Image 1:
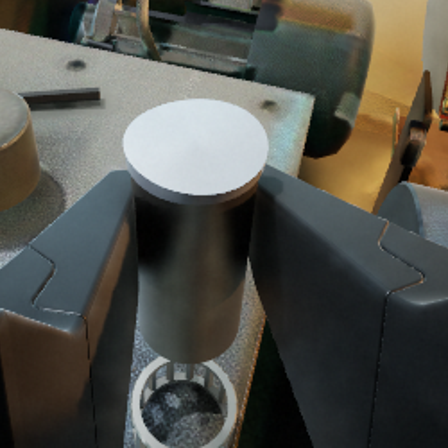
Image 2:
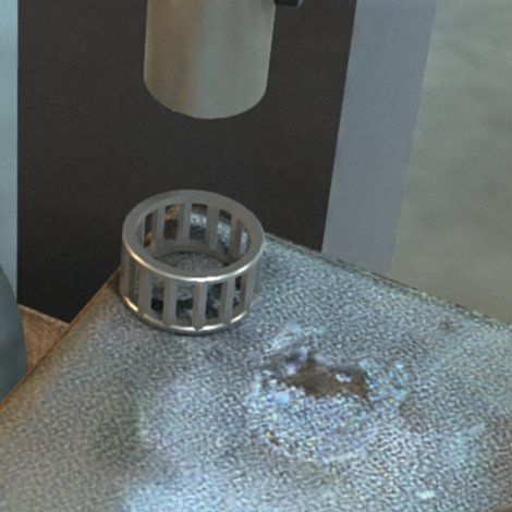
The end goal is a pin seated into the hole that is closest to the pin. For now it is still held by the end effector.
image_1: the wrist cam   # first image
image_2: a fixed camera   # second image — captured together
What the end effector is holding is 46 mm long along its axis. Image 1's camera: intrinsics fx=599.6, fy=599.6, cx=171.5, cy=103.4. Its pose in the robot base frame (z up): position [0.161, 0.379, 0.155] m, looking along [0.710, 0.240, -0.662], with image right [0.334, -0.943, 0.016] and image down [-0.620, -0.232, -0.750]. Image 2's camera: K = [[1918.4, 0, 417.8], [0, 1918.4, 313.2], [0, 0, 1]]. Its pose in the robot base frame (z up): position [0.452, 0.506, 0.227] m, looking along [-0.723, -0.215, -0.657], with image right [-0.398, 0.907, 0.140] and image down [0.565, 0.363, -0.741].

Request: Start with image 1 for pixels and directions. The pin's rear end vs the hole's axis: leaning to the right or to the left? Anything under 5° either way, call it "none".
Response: none
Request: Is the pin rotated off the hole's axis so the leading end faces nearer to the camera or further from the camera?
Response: nearer
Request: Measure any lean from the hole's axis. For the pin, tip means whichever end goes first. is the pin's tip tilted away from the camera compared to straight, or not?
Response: no
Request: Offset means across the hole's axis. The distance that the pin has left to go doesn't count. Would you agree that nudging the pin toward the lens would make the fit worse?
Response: No
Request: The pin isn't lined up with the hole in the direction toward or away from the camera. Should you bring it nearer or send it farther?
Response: Nearer
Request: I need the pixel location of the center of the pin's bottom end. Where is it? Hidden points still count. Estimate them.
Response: [188, 317]
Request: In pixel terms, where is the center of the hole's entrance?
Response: [183, 401]
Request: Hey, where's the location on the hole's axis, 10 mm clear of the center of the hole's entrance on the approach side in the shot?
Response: [185, 382]
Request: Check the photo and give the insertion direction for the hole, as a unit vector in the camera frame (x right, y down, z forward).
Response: [-0.02, 0.75, 0.66]
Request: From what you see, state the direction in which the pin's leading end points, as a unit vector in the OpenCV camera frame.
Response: [0.00, 0.80, 0.61]
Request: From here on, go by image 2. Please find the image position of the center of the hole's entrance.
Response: [194, 233]
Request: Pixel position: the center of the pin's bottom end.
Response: [205, 81]
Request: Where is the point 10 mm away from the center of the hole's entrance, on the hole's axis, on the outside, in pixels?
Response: [198, 188]
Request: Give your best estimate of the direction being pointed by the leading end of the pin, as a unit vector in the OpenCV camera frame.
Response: [-0.15, 0.69, 0.71]
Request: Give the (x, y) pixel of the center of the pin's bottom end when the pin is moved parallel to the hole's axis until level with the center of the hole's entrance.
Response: [192, 240]
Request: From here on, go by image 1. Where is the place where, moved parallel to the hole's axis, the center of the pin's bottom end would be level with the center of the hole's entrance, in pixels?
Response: [183, 392]
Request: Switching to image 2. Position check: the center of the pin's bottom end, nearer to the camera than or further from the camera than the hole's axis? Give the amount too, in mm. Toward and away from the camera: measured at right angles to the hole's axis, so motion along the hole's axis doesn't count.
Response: 2.2 mm nearer
